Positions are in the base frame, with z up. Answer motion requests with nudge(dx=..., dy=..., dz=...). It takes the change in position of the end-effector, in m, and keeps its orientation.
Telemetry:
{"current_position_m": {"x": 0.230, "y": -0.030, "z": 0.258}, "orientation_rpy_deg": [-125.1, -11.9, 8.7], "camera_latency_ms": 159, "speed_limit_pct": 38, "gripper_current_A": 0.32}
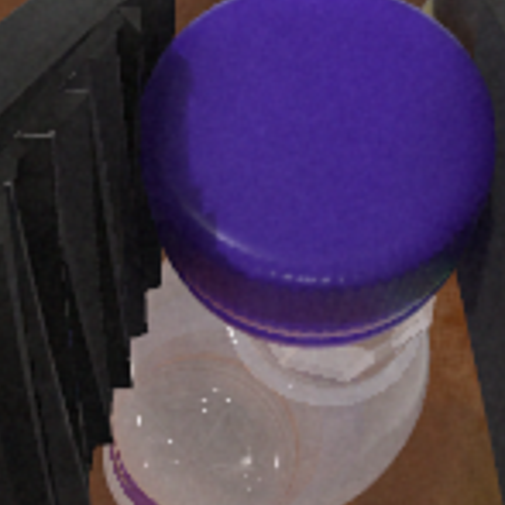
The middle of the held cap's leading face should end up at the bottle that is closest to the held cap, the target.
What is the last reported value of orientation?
[-125.1, -11.9, 8.7]
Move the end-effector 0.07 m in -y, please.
nudge(dx=0.000, dy=-0.070, dz=0.000)
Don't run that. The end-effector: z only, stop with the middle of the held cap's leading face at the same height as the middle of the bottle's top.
nudge(dx=0.000, dy=0.000, dz=-0.027)
